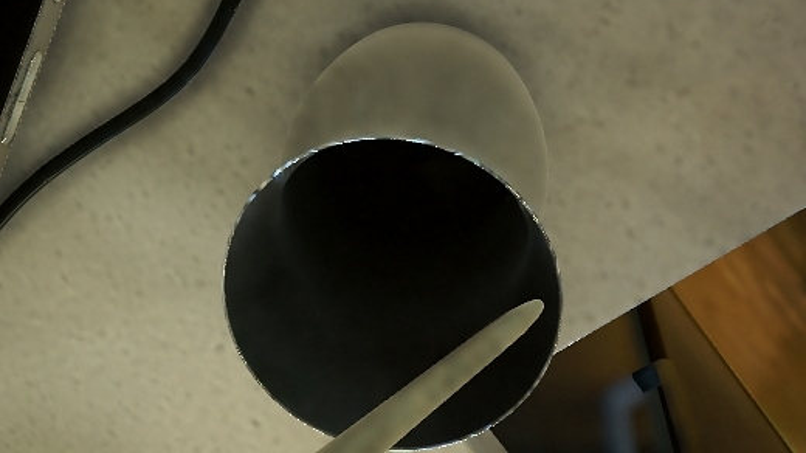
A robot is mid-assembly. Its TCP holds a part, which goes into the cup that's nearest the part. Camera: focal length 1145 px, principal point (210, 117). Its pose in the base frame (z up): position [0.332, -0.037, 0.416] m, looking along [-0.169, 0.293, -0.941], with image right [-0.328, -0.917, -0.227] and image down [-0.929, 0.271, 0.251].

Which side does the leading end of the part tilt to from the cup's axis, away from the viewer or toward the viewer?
Away
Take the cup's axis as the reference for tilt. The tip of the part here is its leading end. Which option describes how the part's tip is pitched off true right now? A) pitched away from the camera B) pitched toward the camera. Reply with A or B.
A
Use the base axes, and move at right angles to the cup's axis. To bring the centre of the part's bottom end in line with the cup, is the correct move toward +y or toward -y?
+y
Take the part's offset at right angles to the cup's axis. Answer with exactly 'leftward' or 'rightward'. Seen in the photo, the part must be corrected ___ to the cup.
leftward
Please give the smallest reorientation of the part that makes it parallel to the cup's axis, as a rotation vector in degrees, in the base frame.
[17, -13, 0]
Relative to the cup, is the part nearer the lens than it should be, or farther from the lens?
Nearer
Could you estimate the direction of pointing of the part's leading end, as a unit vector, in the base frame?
[-0.23, -0.28, -0.93]
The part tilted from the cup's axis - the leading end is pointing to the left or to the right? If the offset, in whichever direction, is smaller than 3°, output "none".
Right
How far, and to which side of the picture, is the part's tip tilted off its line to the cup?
20° to the right
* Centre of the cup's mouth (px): (386, 298)
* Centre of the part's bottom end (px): (538, 304)
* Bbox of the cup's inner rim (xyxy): [225, 139, 558, 448]
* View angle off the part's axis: 22°
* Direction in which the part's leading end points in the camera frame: [0.54, -0.10, 0.83]
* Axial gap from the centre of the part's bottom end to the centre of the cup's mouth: 21.7 mm
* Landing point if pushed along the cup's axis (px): (534, 266)
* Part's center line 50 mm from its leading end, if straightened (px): (551, 422)
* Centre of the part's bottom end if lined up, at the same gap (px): (378, 337)
